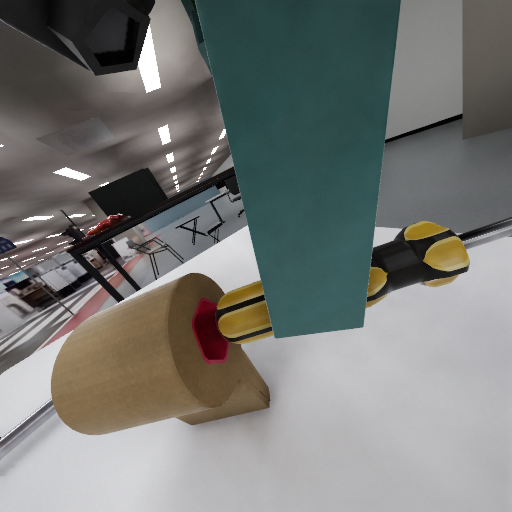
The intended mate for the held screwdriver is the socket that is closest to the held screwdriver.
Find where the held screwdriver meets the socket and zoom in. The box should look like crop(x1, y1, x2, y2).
crop(90, 150, 380, 440)
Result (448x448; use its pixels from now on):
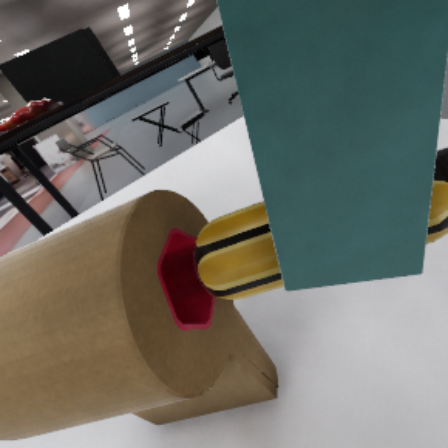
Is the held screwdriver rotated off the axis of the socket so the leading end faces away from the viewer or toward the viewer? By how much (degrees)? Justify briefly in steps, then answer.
If it were straight, the held screwdriver would be seen about 62° from end-on
It's seen about 62° from end-on
Its rear end leans 62 - 62 = 0°
Answer: 0°
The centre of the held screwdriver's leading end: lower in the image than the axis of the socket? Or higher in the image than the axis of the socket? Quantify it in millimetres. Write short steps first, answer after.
Leading end at (201, 266), socket at (190, 277)
Gap along the axis ≈ 4.5 mm
Pushed straight in, it lands at (186, 271)
Its miss has a component of 6.4 px toward the top of the picture
Scale that way ≈ 4.0 px/mm
Offset = 6.4 / 4.0 = 1.6 mm
Answer: higher, 1.6 mm
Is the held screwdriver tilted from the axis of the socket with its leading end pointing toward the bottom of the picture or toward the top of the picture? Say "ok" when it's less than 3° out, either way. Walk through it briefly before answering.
Leading end at (201, 266)
50 mm back along its center line: (398, 201)
If it were straight, that would be at (397, 198)
The difference has a component of 3.4 px toward the bottom of the picture
At about 4.71 px/mm, that's 3.4 / 4.71 = 0.7 mm
Its rear end leans asin(0.7 / 50) = 1° that way, so its leading end points toward the top of the picture
Answer: ok
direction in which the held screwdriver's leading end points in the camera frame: [-0.91, 0.36, 0.20]
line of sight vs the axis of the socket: 59°
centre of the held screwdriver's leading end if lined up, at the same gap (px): (205, 272)
